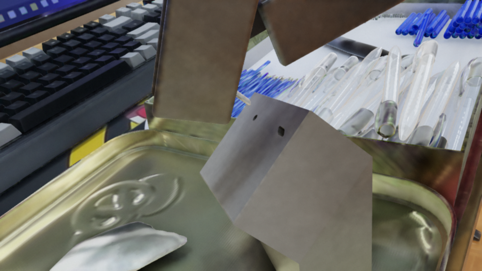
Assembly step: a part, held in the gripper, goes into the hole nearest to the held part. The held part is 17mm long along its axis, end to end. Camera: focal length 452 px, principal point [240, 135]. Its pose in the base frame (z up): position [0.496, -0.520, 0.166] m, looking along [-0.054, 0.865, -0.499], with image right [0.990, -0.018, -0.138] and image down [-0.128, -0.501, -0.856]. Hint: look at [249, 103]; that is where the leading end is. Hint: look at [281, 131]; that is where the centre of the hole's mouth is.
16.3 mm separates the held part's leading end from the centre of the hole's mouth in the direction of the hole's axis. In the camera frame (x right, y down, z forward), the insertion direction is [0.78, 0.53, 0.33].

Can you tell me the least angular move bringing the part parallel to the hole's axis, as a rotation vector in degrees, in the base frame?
[0, 0, 0]
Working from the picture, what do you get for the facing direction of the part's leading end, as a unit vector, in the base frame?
[0.69, 0.00, -0.72]
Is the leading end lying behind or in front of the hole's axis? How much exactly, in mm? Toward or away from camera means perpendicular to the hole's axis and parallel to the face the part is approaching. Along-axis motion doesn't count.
0 mm
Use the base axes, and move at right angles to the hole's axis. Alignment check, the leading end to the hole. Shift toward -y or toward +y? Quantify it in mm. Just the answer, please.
0 mm
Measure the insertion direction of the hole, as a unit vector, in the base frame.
[0.69, 0.00, -0.73]
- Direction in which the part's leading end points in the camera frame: [0.78, 0.53, 0.32]
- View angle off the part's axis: 73 degrees
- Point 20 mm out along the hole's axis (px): [238, 101]
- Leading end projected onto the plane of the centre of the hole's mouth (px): [283, 127]
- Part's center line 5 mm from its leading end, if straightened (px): [238, 95]
